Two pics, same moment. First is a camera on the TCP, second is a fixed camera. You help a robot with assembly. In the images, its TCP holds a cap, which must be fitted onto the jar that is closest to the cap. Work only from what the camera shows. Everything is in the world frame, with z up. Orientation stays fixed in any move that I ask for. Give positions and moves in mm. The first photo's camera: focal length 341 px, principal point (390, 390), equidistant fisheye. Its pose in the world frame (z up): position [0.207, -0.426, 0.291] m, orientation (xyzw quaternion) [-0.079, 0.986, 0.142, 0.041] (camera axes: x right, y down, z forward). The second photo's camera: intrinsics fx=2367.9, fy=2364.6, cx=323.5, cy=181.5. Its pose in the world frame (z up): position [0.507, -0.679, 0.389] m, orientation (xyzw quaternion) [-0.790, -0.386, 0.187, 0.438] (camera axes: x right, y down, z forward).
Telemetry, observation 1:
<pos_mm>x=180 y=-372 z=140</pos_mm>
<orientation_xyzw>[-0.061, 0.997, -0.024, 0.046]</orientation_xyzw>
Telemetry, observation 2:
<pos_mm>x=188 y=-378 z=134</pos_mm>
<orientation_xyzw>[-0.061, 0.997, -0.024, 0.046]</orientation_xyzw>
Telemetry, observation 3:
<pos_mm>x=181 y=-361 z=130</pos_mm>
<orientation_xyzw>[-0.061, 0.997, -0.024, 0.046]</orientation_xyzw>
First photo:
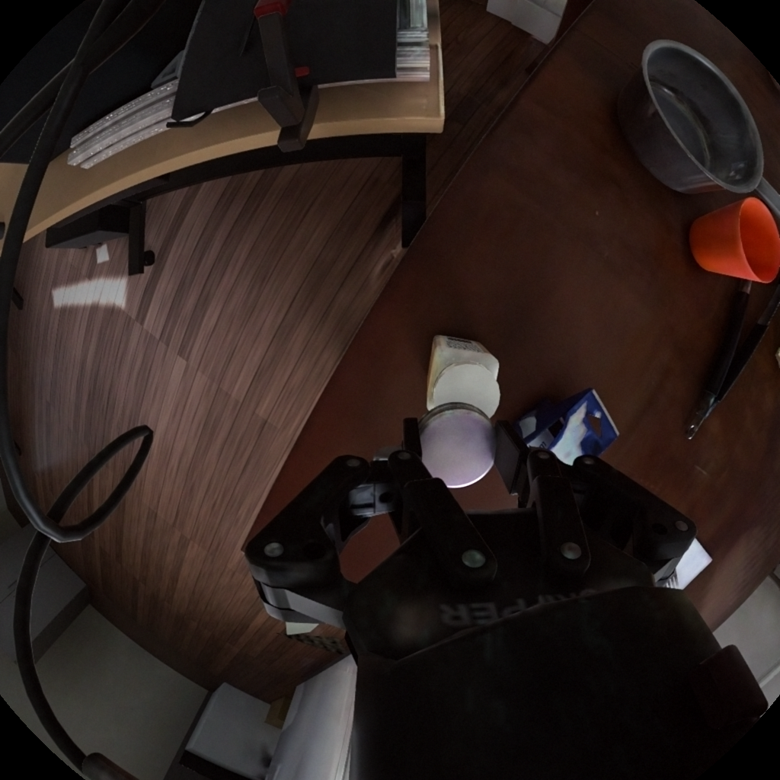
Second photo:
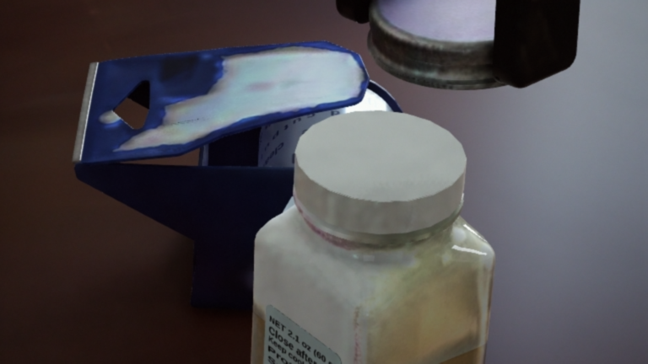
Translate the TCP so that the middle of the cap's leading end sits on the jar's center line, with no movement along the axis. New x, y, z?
x=175 y=-379 z=130
